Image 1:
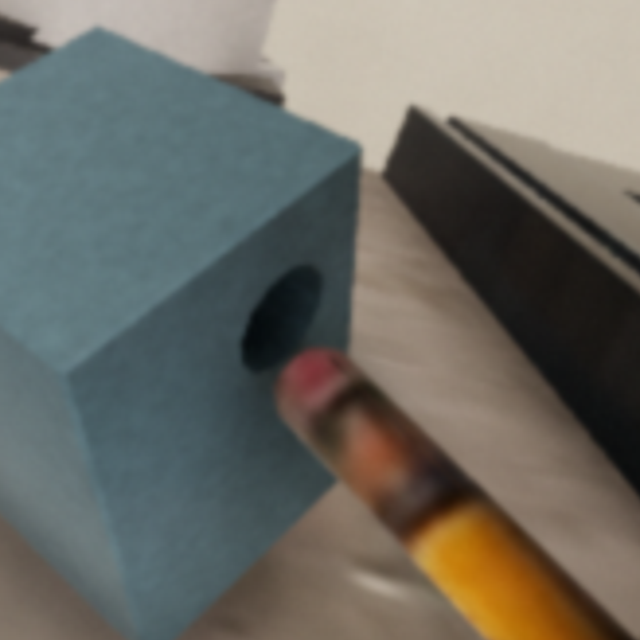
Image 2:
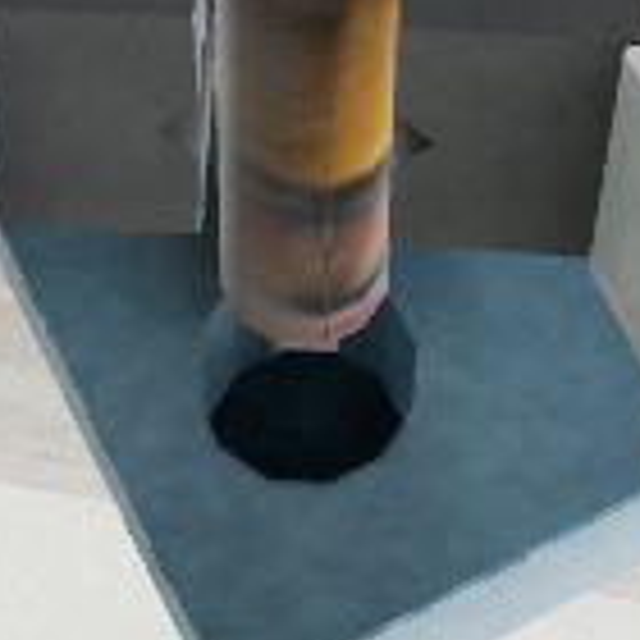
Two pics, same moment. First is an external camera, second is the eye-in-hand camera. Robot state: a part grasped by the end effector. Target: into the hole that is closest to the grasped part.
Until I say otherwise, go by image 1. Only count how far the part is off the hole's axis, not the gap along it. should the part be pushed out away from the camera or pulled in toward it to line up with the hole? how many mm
pulled in toward the camera, 1.8 mm
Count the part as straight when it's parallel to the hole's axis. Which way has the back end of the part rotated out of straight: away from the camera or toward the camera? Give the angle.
Away from the camera, 6.0°
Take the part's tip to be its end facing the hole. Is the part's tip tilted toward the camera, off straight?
Yes.
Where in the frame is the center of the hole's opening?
[282, 319]
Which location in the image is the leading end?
[297, 369]
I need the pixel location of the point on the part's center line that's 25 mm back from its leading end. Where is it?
[507, 585]
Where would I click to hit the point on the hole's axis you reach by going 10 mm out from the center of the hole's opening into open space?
[371, 374]
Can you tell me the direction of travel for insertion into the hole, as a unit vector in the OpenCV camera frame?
[-0.68, -0.49, 0.55]
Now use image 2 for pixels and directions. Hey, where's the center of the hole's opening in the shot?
[304, 370]
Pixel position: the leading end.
[304, 286]
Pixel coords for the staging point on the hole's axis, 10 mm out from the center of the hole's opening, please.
[304, 331]
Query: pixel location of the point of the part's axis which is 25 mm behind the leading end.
[310, 40]
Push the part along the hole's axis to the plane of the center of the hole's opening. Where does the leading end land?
[304, 299]
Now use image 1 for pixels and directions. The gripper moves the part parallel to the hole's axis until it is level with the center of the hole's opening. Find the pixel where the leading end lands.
[271, 352]
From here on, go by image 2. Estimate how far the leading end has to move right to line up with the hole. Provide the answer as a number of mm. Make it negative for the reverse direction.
0.0
